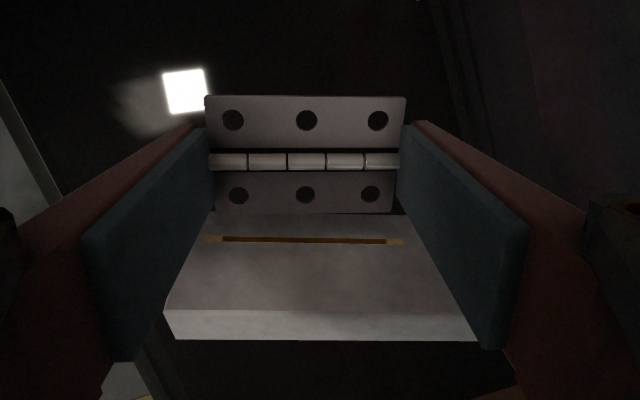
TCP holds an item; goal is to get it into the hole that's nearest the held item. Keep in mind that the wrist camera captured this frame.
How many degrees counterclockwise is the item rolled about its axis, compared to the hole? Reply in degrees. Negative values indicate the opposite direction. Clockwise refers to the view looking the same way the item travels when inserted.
3

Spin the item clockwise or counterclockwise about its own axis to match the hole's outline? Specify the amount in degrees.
Clockwise, 3 degrees

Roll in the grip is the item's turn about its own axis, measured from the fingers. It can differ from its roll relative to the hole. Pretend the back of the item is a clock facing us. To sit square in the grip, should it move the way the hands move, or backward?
It should move the way the hands move, 2°.

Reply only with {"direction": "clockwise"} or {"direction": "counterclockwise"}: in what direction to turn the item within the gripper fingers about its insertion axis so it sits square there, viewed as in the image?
{"direction": "clockwise"}

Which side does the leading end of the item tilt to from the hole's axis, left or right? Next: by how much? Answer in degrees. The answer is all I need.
Right, 1 degree

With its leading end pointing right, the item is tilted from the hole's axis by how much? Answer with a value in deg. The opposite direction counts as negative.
1

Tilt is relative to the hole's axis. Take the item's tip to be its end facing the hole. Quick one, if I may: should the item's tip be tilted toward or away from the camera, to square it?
Away

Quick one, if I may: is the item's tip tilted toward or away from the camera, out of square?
Toward
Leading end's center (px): (305, 212)
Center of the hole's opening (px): (305, 240)
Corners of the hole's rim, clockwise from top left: (222, 236), (386, 239), (387, 244), (221, 241)
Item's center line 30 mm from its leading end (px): (306, 108)
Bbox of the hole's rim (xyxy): [221, 236, 387, 244]
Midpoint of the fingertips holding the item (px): (306, 160)
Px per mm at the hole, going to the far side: 2.6
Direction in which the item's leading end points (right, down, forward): [-0.03, 0.87, 0.49]
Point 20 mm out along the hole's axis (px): (306, 194)
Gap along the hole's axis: 12.3 mm
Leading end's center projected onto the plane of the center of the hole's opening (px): (304, 239)
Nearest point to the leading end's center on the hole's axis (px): (306, 213)
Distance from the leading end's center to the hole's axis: 0.3 mm
